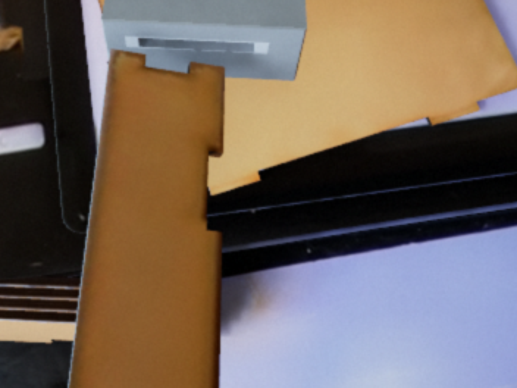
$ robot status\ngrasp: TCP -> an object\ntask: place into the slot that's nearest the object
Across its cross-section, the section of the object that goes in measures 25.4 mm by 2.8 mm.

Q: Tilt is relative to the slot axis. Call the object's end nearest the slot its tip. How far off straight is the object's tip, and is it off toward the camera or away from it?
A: 5°, toward the camera
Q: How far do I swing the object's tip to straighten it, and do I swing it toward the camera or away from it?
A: 5°, away from the camera
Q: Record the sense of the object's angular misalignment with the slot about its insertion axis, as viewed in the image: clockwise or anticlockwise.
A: clockwise
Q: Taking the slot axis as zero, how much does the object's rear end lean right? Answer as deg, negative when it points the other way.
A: +1
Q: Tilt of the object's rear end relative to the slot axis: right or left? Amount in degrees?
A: 1° right
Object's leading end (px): (167, 60)
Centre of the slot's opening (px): (196, 44)
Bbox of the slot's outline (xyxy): [137, 37, 255, 52]
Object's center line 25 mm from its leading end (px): (159, 169)
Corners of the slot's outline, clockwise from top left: (137, 37), (255, 43), (254, 52), (139, 46)
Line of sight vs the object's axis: 60°
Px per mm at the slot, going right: 4.5
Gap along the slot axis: 0.5 cm
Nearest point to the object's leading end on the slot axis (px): (194, 64)
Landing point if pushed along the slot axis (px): (169, 40)
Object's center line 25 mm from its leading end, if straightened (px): (157, 165)
